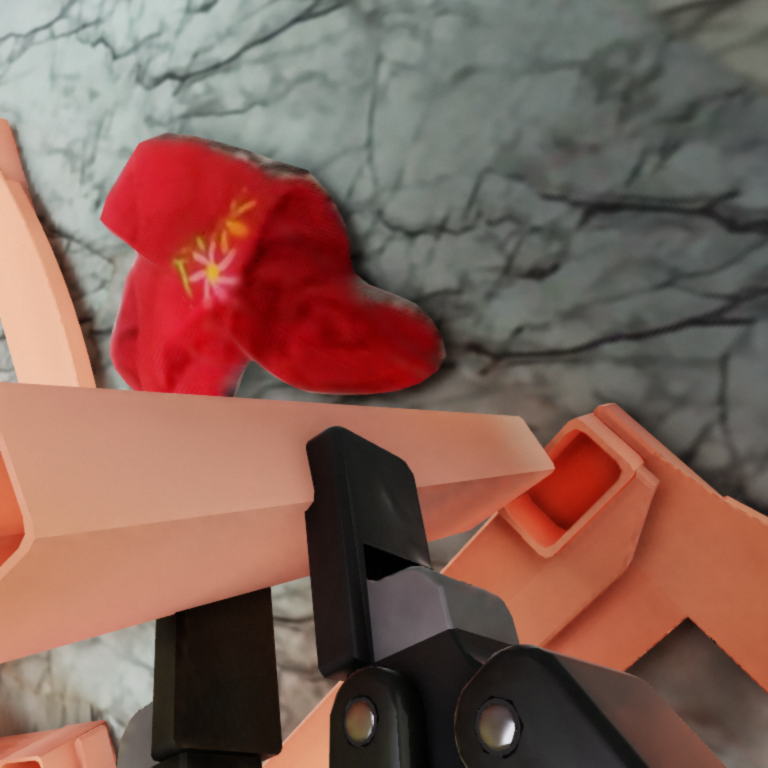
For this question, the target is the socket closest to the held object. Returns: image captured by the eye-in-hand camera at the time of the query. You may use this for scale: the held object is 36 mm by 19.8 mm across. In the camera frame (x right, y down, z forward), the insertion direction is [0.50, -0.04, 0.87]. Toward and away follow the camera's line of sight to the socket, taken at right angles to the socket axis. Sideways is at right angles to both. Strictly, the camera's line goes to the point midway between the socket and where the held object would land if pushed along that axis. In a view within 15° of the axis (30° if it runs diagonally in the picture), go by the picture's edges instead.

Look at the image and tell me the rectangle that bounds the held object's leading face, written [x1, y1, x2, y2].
[432, 413, 557, 533]

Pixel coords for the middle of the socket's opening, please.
(560, 489)

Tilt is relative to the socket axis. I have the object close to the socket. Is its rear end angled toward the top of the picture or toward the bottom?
Top

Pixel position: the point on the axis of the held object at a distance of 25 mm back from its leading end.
(456, 479)

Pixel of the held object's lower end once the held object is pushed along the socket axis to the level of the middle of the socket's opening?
(504, 469)

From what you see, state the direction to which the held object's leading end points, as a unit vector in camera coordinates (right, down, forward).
[0.53, 0.06, 0.85]

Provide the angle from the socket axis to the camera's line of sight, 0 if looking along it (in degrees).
18

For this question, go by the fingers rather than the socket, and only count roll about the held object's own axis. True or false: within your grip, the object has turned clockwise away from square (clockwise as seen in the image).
False

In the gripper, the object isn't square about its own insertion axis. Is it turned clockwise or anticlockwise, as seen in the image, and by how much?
anticlockwise, 6°

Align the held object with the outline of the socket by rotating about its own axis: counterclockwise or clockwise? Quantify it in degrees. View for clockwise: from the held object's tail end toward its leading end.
11° counterclockwise

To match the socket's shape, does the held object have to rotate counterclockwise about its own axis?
Yes

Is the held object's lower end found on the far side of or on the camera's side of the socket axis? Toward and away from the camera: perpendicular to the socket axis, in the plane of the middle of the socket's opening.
Far side

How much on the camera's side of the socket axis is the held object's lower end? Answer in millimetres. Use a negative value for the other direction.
-13.1

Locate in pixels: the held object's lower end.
(491, 474)

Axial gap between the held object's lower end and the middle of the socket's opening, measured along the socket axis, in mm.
11.2 mm

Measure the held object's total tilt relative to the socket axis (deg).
6
